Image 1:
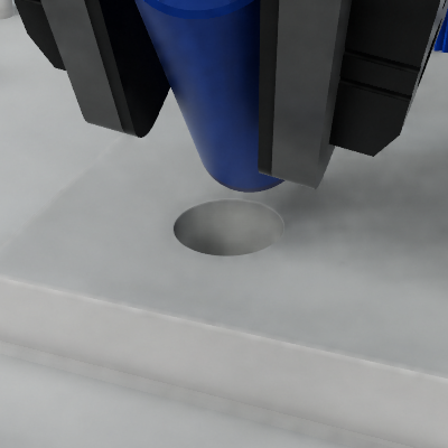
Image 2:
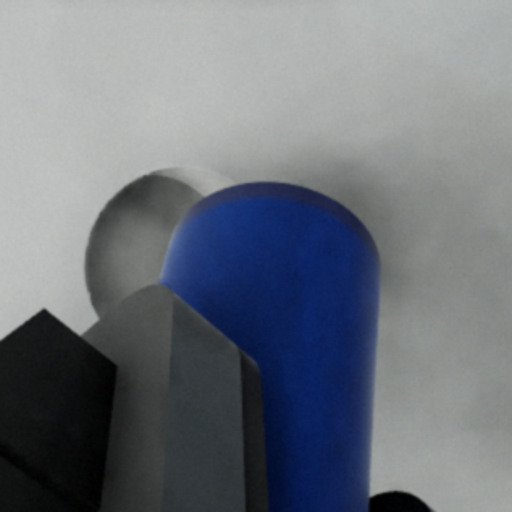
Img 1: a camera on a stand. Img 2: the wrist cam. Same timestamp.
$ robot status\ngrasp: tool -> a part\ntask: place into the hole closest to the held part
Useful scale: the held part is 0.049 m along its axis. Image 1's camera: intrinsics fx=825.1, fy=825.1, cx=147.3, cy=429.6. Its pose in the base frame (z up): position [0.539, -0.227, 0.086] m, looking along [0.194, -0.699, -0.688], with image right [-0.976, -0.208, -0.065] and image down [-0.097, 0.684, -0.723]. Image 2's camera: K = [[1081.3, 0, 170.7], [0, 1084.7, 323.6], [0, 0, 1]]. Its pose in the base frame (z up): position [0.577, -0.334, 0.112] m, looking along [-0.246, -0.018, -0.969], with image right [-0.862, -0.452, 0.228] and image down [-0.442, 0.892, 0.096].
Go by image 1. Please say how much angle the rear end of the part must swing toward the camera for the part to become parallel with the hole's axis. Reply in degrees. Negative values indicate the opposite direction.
-44

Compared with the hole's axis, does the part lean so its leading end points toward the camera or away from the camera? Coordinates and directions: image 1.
Away

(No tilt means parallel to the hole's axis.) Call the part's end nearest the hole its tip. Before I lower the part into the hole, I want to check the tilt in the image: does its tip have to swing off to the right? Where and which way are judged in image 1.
No

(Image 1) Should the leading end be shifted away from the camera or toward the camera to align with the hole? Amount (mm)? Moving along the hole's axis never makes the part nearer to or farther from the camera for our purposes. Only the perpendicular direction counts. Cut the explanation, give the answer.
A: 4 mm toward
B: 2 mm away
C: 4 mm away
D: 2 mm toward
D
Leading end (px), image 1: (253, 138)
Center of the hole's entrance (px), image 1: (228, 225)
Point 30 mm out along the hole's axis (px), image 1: (229, 18)
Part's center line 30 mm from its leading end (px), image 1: (230, 34)
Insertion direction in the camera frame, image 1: [0.06, 0.72, 0.69]
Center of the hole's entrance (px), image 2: (182, 266)
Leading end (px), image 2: (273, 264)
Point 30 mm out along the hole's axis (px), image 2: (300, 288)
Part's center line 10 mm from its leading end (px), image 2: (258, 357)
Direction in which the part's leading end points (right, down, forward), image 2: [0.17, -0.69, 0.71]
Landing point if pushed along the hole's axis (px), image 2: (226, 258)
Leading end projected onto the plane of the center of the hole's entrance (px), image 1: (251, 218)
